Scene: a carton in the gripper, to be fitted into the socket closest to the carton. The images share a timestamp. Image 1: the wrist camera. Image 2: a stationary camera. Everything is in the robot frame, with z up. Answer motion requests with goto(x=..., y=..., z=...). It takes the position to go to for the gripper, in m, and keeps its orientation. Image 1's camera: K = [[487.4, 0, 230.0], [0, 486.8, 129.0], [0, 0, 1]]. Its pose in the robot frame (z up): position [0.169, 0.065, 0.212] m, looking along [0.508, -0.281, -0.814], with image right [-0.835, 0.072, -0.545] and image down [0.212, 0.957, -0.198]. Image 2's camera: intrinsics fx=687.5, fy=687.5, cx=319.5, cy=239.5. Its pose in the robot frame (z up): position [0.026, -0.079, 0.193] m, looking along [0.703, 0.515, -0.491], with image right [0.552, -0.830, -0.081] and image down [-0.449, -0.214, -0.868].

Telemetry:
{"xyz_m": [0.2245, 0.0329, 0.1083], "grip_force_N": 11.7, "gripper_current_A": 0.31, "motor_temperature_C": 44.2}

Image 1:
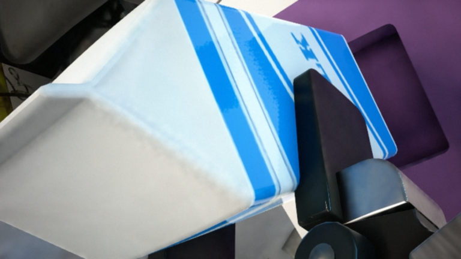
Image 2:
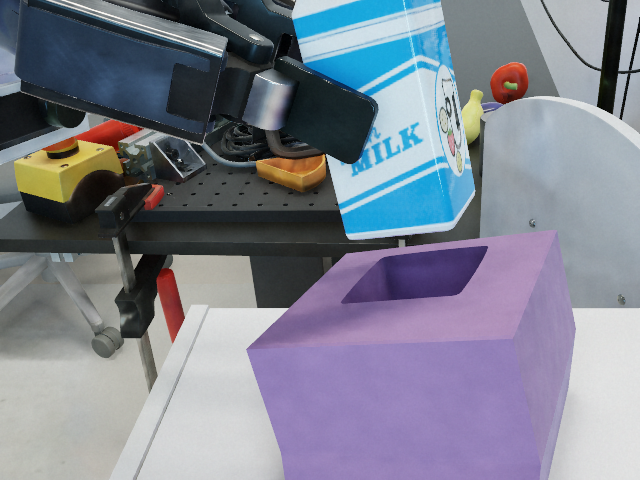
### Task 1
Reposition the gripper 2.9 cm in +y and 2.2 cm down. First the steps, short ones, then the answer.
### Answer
Now at [0.2245, 0.0329, 0.1083]
Move by [0.0000, 0.0290, -0.0220]
x: 0.2245 + 0.0000 = 0.2245
y: 0.0329 + 0.0290 = 0.0619
z: 0.1083 - 0.0220 = 0.0863
=> goto(x=0.2245, y=0.0619, z=0.0863)

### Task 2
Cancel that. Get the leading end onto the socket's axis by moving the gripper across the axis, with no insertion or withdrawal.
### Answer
goto(x=0.2186, y=0.0337, z=0.1085)
